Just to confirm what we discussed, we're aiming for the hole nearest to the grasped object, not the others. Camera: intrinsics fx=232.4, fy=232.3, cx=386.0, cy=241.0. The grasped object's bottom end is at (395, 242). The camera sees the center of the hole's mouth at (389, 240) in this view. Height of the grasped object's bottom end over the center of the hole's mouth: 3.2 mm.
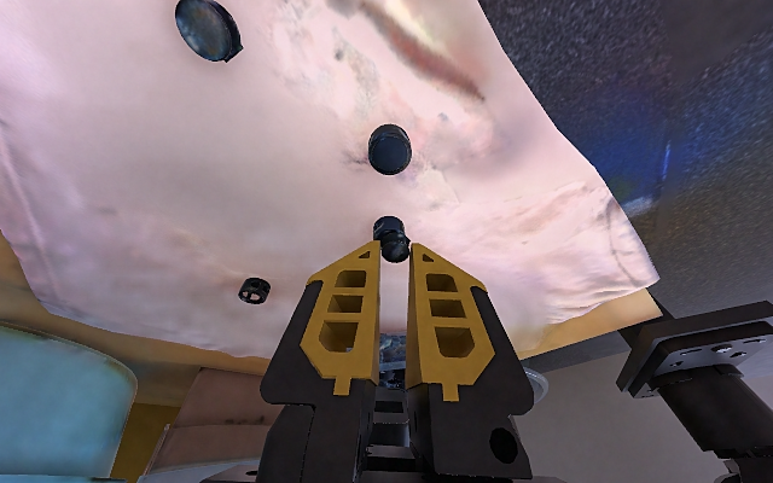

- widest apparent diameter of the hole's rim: 27 px
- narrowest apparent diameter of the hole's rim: 19 px
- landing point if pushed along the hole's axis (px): (395, 238)
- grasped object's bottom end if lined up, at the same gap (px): (389, 245)
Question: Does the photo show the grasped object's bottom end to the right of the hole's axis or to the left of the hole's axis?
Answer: right
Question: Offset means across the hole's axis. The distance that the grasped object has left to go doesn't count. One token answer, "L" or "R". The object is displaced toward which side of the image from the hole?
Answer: R
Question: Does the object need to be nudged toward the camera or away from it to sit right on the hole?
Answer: Away from it
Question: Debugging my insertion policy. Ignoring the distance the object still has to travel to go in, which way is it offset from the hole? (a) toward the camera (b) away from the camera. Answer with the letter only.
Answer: a
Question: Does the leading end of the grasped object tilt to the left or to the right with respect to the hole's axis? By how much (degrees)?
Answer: right, 3 deg
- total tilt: 4 deg
